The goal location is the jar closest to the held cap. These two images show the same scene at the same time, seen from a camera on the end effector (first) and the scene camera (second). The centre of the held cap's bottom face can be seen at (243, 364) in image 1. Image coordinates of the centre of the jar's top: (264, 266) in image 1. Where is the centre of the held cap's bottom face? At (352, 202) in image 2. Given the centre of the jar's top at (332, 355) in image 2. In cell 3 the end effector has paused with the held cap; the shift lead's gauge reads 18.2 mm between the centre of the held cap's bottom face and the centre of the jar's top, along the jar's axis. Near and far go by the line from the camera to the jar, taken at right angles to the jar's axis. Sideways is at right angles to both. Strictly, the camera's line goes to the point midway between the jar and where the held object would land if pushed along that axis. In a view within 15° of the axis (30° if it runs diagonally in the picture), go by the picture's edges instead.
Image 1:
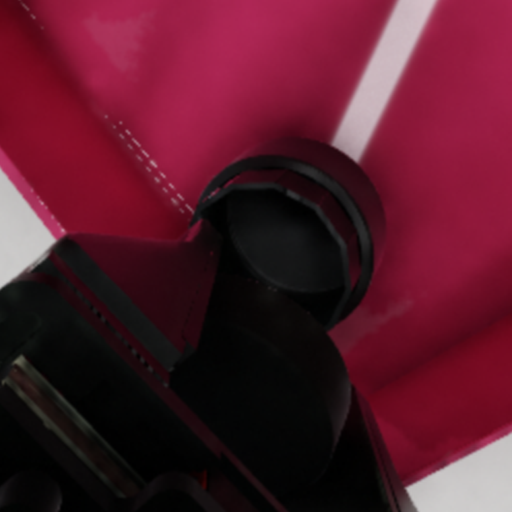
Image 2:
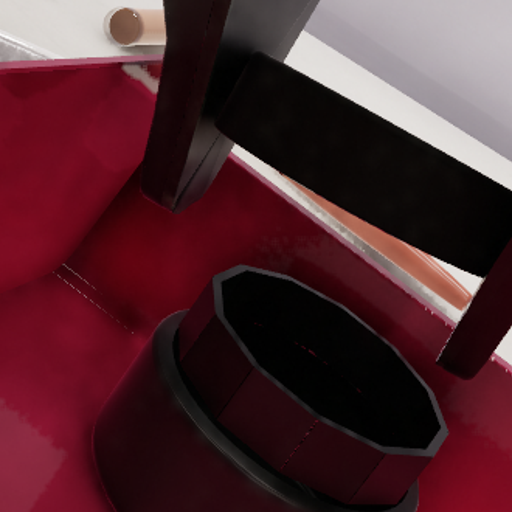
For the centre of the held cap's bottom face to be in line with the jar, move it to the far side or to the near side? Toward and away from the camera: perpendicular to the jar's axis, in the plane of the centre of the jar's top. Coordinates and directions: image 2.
near side
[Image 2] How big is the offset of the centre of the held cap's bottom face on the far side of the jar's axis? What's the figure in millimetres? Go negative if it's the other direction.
8.2
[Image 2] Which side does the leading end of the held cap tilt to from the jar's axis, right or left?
right
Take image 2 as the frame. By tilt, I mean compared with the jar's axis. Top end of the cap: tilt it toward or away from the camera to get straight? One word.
toward
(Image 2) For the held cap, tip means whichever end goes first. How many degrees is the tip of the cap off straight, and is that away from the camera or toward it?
11°, toward the camera
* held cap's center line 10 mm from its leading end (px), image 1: (223, 399)
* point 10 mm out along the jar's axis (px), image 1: (248, 286)
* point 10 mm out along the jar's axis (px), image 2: (371, 302)
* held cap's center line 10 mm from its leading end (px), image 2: (385, 144)
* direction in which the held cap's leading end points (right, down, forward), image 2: [-0.49, 0.87, 0.02]
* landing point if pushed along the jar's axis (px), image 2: (285, 296)
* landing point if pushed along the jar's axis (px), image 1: (271, 321)
